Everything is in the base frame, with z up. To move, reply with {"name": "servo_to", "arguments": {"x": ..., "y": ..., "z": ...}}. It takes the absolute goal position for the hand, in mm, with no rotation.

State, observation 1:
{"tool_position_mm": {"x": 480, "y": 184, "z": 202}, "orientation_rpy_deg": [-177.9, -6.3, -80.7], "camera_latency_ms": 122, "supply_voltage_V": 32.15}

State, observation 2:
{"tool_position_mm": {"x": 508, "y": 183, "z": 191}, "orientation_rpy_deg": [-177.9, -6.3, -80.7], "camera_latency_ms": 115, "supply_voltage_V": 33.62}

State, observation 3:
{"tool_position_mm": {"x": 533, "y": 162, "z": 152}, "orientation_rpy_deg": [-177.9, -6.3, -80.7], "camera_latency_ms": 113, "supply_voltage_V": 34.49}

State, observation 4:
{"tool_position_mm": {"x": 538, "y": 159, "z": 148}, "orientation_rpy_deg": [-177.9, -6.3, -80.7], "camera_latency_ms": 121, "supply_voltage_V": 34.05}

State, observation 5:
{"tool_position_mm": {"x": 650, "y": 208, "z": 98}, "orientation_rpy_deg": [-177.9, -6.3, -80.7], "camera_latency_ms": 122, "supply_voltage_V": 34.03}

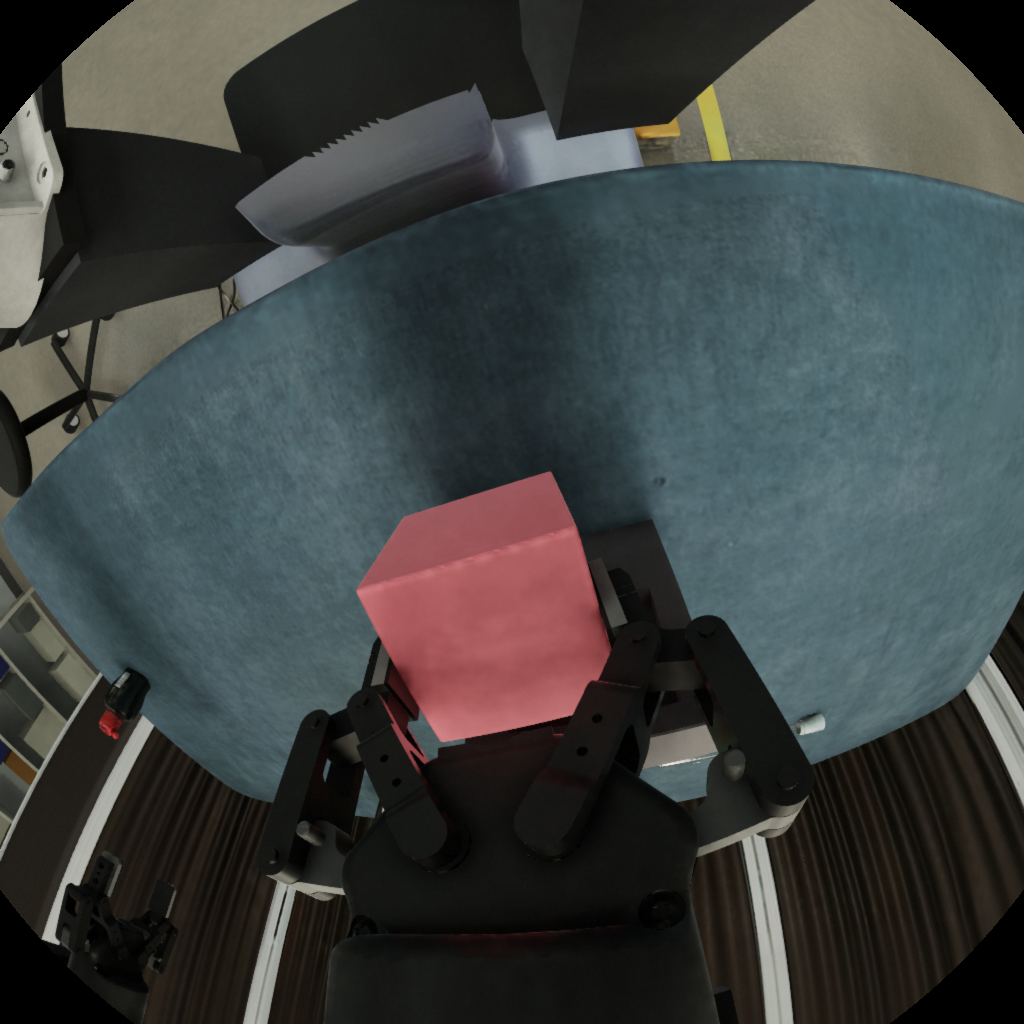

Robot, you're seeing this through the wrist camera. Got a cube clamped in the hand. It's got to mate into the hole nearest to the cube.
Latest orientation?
[-177.9, -6.3, -80.7]
